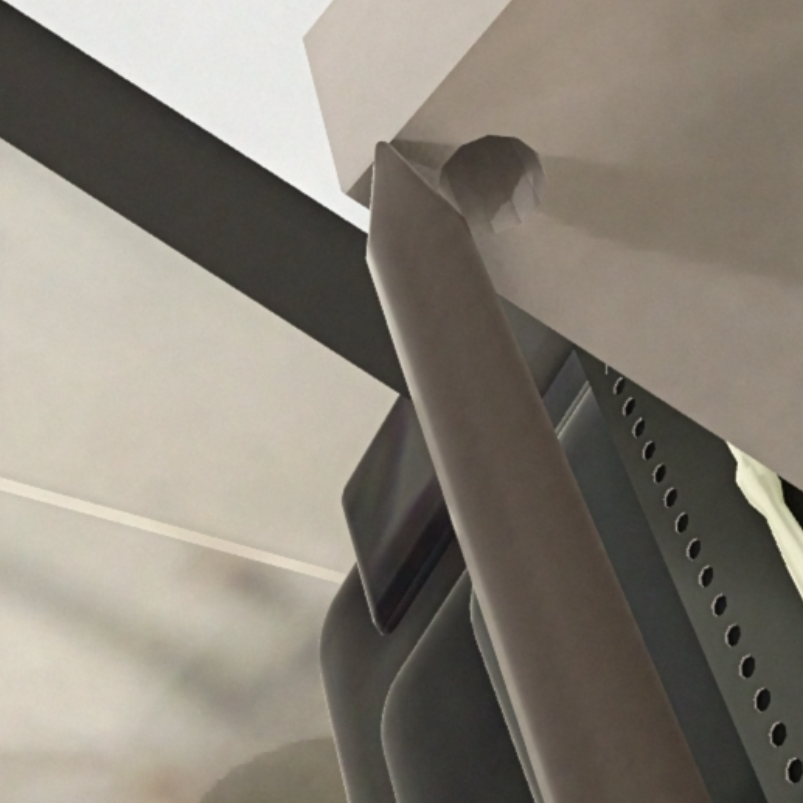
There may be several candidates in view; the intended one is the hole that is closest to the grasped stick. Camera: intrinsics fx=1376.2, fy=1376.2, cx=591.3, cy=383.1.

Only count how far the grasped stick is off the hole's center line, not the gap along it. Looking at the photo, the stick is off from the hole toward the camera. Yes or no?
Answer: Yes
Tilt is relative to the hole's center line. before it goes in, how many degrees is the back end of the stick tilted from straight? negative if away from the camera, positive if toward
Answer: -7°
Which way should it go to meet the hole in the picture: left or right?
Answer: Right
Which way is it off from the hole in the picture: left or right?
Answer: Left
